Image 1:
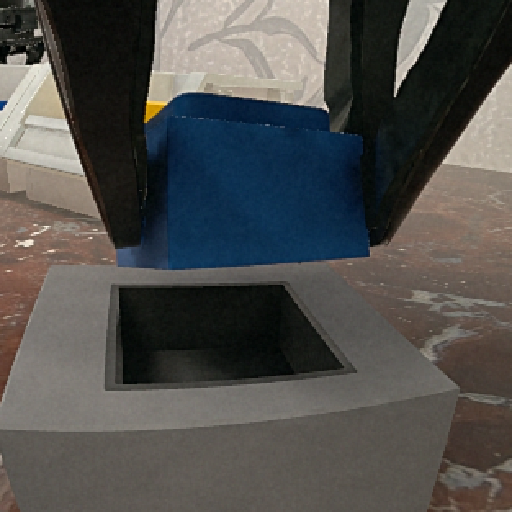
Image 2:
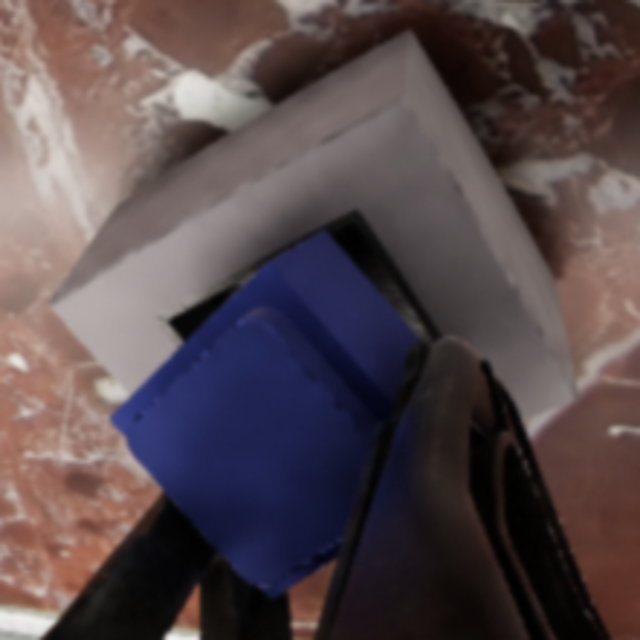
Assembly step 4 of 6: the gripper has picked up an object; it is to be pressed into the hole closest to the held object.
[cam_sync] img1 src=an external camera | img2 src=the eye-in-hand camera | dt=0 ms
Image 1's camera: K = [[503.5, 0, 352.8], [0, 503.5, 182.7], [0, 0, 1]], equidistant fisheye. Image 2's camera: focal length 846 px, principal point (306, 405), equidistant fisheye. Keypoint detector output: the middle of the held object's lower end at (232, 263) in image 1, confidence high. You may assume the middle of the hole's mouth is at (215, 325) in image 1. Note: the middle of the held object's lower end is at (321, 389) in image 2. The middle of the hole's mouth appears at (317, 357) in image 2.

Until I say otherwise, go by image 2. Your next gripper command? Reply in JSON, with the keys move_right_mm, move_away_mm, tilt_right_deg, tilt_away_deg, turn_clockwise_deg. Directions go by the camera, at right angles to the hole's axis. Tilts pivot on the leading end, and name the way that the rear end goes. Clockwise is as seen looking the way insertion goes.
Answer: {"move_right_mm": -1.4, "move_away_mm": 2.6, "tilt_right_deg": 15, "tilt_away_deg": 14, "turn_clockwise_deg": 15}
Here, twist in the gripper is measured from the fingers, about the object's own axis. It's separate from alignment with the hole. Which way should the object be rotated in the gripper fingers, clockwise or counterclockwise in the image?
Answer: Clockwise
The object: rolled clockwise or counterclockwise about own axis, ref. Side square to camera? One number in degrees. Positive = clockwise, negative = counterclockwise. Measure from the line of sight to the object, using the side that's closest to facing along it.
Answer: 7.8
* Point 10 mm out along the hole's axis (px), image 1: (216, 270)
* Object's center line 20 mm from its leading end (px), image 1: (228, 143)
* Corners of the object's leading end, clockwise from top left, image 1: (116, 266), (269, 259), (371, 257), (170, 270)
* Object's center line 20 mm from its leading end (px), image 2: (266, 450)
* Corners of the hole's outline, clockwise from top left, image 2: (166, 320), (353, 221), (467, 394), (289, 466)
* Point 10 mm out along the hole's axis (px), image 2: (309, 399)
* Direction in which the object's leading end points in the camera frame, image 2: [0.34, -0.37, 0.86]
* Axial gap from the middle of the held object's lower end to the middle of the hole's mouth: 10.7 mm
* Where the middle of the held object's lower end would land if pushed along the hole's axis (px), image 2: (330, 345)
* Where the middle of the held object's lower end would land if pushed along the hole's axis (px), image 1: (230, 321)
